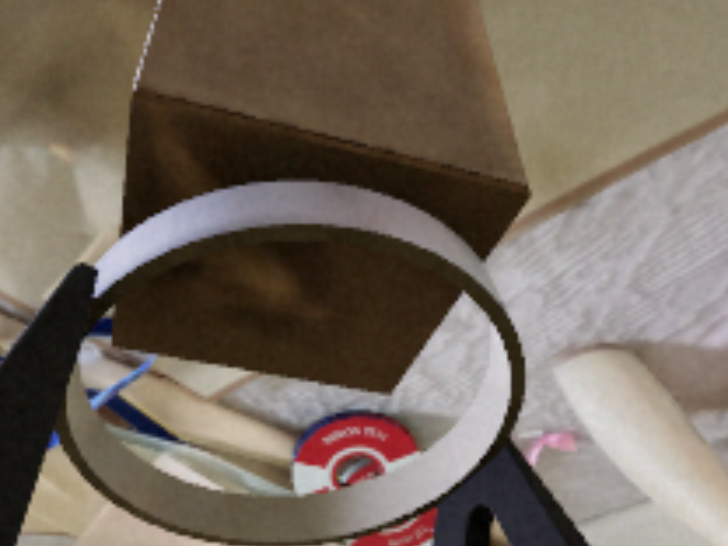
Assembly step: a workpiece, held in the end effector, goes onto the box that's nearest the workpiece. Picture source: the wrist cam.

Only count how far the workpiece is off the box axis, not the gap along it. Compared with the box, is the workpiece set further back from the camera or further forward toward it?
Further back
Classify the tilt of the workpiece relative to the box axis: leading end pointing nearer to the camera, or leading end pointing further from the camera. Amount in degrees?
11 degrees further
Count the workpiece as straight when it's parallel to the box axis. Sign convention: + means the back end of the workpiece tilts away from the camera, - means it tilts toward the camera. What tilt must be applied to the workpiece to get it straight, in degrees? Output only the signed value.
+11
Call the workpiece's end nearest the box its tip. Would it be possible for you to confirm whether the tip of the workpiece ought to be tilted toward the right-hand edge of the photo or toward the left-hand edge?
It ought to be tilted toward the right-hand edge.
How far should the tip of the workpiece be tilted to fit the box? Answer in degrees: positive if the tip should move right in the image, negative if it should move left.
+5°
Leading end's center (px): [288, 376]
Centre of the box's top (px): [291, 282]
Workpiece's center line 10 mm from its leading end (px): [291, 416]
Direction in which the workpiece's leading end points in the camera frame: [-0.06, -0.68, 0.73]
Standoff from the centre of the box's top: 13 mm
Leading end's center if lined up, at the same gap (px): [289, 338]
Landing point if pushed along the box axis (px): [290, 321]
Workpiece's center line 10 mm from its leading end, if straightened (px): [286, 423]
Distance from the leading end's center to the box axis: 11 mm
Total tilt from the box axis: 12 degrees
